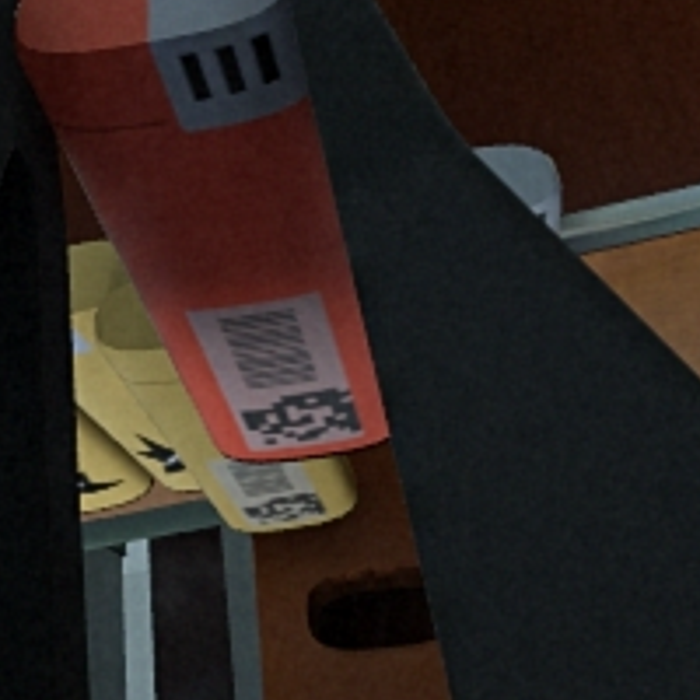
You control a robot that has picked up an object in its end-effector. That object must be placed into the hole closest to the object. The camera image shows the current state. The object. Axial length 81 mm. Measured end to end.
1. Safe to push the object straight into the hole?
Not yet. Tilt the object's rear end 5° toward the bottom of the picture, pivoting on its leading end. Move the object 1.1 mm to the right and 3.4 mm toward the bottom of the picture. Then slide it straight in.
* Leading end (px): [308, 416]
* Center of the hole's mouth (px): [381, 607]
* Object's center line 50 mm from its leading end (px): [225, 196]
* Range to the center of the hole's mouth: 25.1 cm

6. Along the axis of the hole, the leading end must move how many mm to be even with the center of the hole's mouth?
Hard to tell when looking along the axis: about 61 to 88 mm. A look from the side would help.
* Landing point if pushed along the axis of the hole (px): [373, 585]
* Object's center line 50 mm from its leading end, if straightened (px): [238, 234]
